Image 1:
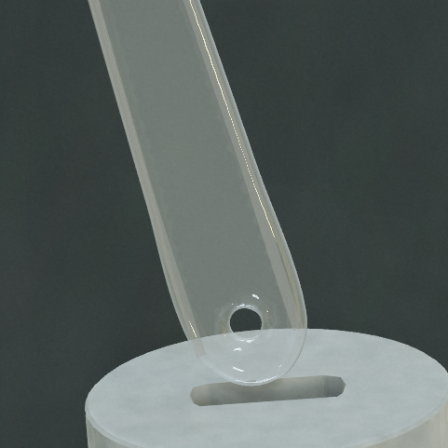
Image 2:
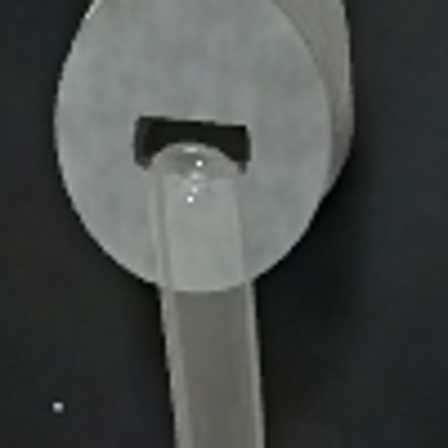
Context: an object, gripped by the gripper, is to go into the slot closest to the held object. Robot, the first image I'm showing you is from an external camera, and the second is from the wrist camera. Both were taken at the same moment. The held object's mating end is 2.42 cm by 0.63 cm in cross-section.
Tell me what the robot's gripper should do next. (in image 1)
Swing the object's tail end 14 deg to the right and 5 deg toward the viewer, pivoting on its leading end. Turn it 5 deg anticlockwise, as seen from its tail end. Then slide it straight in.
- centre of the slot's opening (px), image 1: (267, 390)
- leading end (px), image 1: (266, 383)
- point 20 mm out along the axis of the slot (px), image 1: (260, 290)
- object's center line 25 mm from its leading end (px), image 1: (226, 260)
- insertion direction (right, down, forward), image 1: [0.07, 0.94, 0.33]
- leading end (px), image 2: (190, 151)
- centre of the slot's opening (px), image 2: (191, 148)
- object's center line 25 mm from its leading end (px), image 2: (197, 213)
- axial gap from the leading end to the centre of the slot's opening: 1 mm
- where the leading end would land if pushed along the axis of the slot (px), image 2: (191, 148)
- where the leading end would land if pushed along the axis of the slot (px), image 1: (266, 390)

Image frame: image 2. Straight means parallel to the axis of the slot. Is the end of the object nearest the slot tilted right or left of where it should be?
left

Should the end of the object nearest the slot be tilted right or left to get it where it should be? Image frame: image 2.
right
